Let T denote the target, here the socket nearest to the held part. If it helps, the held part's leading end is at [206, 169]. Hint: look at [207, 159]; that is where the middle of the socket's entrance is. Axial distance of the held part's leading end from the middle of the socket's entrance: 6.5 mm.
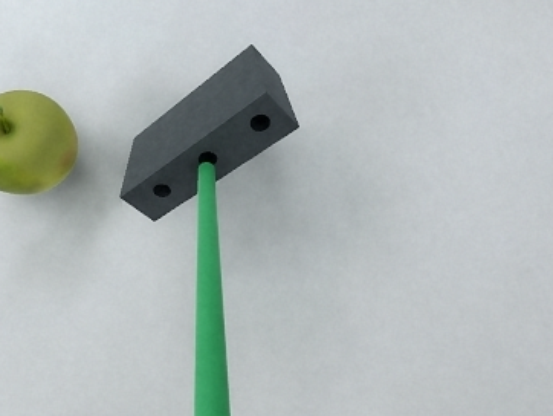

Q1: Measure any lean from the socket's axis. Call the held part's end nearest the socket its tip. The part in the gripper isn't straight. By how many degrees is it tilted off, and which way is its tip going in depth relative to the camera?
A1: 12.2°, tip away from the camera
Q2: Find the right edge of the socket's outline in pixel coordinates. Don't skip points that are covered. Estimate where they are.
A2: [217, 158]
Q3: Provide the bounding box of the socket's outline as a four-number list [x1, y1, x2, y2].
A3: [198, 151, 217, 166]
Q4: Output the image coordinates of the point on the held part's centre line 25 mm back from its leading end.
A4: [207, 199]
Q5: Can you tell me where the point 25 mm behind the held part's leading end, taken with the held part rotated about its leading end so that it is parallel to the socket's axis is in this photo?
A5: [207, 209]
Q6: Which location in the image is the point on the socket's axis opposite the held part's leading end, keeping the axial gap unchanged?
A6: [208, 168]
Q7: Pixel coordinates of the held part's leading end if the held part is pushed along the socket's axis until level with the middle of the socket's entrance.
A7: [206, 160]
